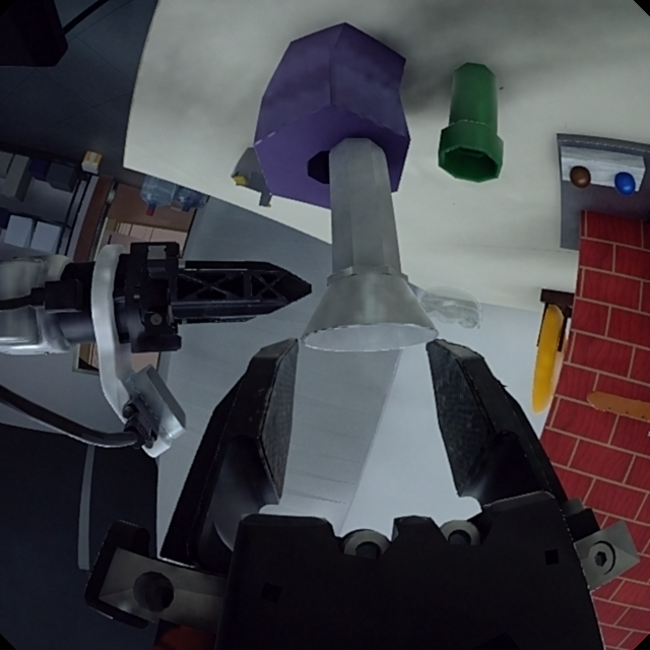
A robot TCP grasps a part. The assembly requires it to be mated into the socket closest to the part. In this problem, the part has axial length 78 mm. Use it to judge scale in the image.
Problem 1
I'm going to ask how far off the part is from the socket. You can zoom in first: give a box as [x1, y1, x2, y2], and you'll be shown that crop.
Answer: [230, 70, 530, 370]
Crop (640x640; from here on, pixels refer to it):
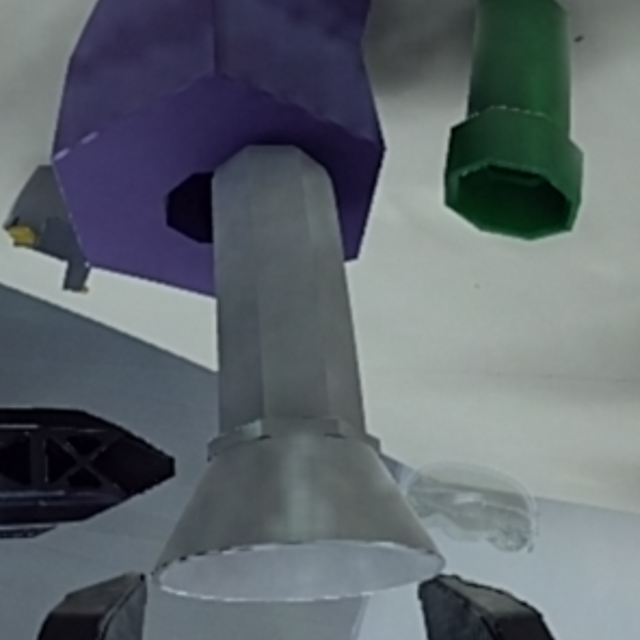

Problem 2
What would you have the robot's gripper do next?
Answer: Move the part 10.2 mm left and 9.3 mm farther from the camera. Then slide it straight in.

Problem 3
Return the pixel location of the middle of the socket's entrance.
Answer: [220, 209]

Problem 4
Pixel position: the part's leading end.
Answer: [269, 181]

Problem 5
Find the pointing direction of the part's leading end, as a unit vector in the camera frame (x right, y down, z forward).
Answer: [-0.01, -0.97, 0.24]

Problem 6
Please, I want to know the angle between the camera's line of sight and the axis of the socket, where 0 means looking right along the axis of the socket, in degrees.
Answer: 49

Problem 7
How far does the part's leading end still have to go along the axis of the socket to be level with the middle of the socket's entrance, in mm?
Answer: 1.2 mm

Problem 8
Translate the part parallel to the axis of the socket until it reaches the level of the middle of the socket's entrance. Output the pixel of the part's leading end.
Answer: [269, 177]

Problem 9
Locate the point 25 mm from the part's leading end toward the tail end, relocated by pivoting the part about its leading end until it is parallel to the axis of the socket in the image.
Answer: [277, 282]

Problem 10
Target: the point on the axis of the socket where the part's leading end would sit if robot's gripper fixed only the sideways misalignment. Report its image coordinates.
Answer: [220, 213]
